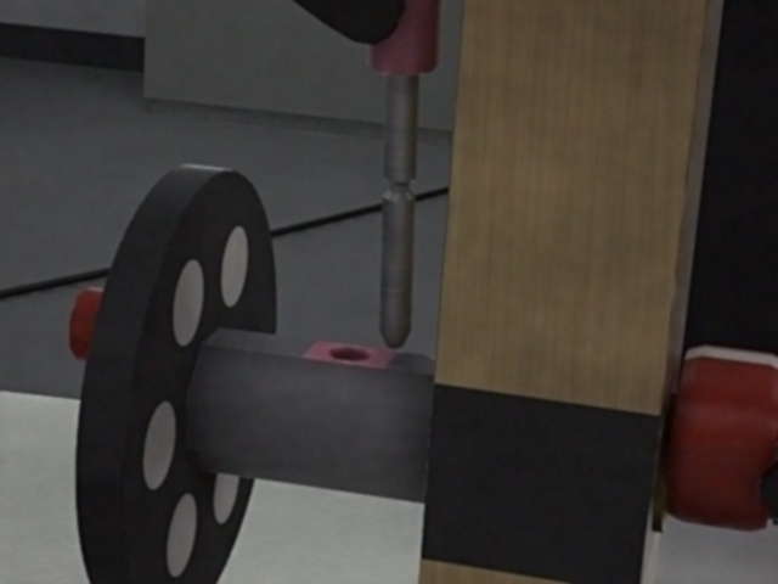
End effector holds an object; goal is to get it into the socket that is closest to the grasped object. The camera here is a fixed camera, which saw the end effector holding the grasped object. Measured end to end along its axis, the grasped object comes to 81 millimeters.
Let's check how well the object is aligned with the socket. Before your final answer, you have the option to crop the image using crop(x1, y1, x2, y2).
crop(260, 150, 500, 390)
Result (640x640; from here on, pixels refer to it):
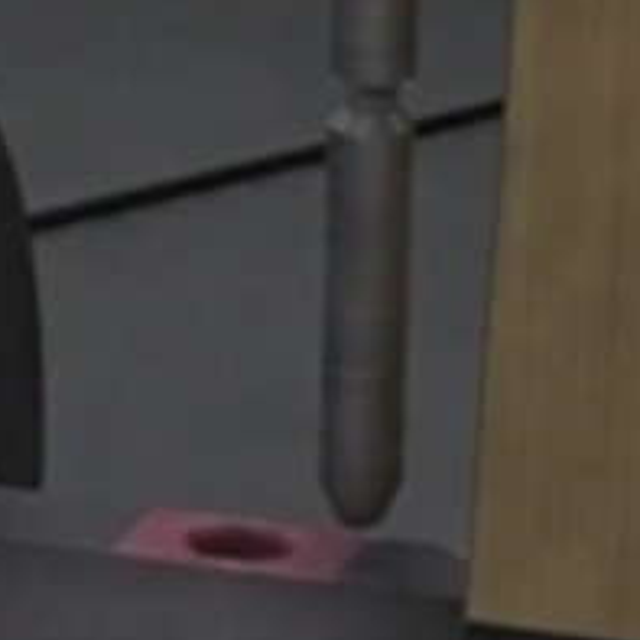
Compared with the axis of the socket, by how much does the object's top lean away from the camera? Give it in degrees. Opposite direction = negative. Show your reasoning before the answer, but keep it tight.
If it were straight, the object would be seen about 71° from end-on
It's seen about 64° from end-on
Its top leans 71 - 64 = 7° toward the camera, so its lower end points away from the camera
Answer: -7
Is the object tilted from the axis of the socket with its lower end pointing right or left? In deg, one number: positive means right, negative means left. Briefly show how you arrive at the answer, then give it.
Lower end at [359, 521]
30 mm back along its center line: [371, 129]
If it were straight, that would be at [388, 114]
The difference has a component of 16.6 px left
At about 14.5 px/mm, that's 16.6 / 14.5 = 1.1 mm
Its top leans asin(1.1 / 30) = 2° that way, so its lower end points right
Answer: 2
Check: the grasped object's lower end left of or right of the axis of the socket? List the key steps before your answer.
Lower end at [359, 521], socket at [240, 543]
Gap along the axis ≈ 2.4 mm
Pushed straight in, it lands at [357, 553]
Its miss has a component of 117.5 px right
Scale that way ≈ 14.03 px/mm
Offset = 117.5 / 14.03 = 8.4 mm
Answer: Right
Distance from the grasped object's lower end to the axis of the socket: 8.4 mm
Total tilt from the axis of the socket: 7°
